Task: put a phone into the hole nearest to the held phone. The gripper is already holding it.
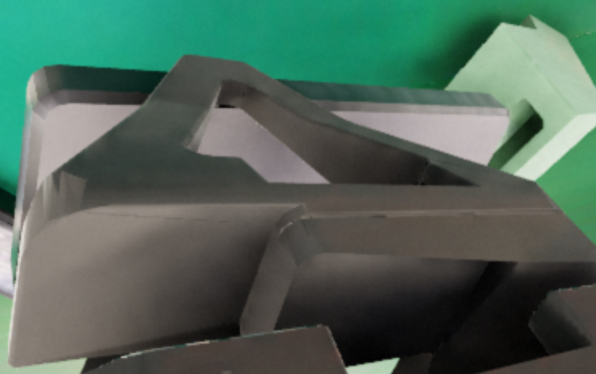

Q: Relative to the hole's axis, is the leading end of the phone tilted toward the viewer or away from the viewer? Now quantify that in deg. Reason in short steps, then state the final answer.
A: Leading end at (472, 168)
50 mm back along its center line: (347, 175)
If it were straight, that would be at (369, 186)
The difference has a component of 21.9 px away from the viewer
At about 2.57 px/mm, that's 21.9 / 2.57 = 8.5 mm
Its back end leans asin(8.5 / 50) = 10° that way, so its leading end points toward the viewer
Answer: 10 degrees toward
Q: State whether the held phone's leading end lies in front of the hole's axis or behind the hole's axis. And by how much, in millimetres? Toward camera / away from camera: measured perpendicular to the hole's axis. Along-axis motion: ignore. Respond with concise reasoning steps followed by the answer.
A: Leading end at (472, 168), hole at (484, 159)
Gap along the axis ≈ 12.7 mm
Pushed straight in, it lands at (492, 164)
Its miss has a component of 6.9 px toward the viewer
Scale that way ≈ 2.38 px/mm
Offset = 6.9 / 2.38 = 2.9 mm
Answer: 2.9 mm in front
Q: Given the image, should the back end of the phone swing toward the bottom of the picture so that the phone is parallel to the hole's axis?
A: yes
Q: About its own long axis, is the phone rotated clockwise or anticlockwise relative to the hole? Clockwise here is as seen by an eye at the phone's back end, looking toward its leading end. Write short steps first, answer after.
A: Across its leading end, its midline runs from (443, 224) to (505, 105)
Matched to the hole, that would run from (434, 210) to (517, 118)
So it's rolled about 15° anticlockwise
Answer: anticlockwise
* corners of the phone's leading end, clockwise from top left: (494, 95), (516, 115), (452, 235), (434, 213)
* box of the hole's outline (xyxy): [431, 95, 547, 217]
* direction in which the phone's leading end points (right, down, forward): [0.76, 0.01, 0.65]
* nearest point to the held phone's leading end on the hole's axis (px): (464, 163)
